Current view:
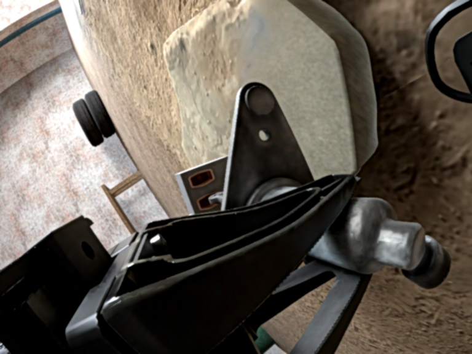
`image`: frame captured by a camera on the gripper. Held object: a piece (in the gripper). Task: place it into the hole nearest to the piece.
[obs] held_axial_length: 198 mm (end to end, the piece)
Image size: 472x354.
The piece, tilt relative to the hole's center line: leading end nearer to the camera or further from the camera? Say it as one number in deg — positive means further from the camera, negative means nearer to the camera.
3
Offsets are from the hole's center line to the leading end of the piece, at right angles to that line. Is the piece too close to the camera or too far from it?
Too close
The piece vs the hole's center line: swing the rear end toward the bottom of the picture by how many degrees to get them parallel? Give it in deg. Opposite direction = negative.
-1
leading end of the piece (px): (215, 196)
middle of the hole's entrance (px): (209, 201)
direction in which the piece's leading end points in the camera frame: [-0.38, 0.03, 0.92]
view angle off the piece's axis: 18 degrees
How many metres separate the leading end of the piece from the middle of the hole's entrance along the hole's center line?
Hard to tell from this far: roughly 0.006 to 0.032 m. A closer look would settle it.
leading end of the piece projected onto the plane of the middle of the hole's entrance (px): (208, 195)
